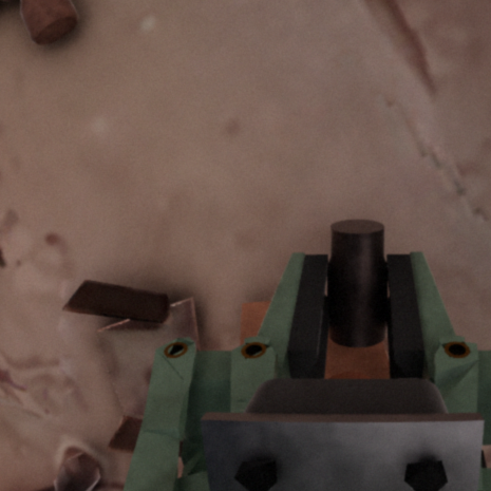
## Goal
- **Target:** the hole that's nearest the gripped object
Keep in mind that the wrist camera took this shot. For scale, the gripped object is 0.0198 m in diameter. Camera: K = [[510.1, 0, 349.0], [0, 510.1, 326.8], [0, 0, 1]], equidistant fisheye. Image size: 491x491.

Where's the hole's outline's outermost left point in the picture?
[321, 390]
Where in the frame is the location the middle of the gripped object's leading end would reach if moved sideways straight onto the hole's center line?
[351, 336]
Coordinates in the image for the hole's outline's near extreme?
[350, 411]
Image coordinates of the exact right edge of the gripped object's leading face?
[386, 333]
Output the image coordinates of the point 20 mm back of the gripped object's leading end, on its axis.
[357, 279]
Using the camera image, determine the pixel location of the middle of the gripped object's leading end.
[357, 333]
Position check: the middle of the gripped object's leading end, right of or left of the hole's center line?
right
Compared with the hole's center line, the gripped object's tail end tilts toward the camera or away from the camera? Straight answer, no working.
away
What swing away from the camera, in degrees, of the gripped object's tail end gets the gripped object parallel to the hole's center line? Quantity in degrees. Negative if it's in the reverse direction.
-11
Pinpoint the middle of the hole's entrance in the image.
[350, 390]
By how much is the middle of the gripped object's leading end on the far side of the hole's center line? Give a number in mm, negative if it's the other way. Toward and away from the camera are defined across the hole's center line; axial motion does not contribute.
+1.8
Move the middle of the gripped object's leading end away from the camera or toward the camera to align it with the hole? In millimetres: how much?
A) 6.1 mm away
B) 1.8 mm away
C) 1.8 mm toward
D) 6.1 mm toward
C
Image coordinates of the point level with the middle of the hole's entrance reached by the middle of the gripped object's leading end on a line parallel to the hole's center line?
[356, 387]
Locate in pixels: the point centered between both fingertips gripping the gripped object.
[357, 284]
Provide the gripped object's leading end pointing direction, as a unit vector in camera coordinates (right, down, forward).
[0.01, 0.89, 0.45]
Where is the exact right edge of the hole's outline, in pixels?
[379, 391]
